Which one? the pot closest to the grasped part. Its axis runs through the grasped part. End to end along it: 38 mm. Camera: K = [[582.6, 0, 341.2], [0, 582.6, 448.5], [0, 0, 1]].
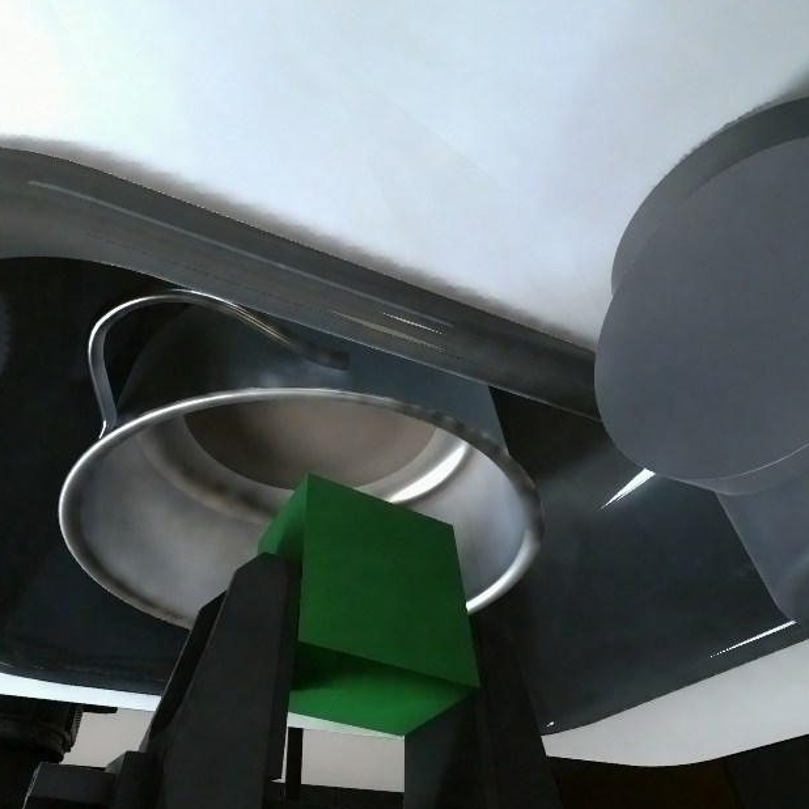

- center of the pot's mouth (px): [304, 557]
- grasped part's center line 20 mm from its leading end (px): [355, 610]
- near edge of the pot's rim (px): [297, 400]
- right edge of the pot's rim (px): [523, 560]
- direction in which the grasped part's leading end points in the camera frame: [0.00, -0.69, 0.72]
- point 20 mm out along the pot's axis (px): [300, 630]
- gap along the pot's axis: 5.0 mm
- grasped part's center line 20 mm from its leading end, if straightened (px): [355, 615]
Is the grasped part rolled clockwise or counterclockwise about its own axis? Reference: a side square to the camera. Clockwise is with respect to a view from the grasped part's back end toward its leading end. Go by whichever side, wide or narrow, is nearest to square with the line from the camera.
clockwise
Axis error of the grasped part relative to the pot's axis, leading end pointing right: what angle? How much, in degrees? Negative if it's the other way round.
0
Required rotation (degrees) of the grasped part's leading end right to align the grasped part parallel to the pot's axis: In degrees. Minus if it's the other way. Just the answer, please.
0
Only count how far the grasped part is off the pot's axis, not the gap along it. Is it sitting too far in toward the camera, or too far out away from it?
Too far in toward the camera
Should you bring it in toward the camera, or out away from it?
Out away from it
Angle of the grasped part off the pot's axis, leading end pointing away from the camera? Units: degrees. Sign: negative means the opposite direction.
6
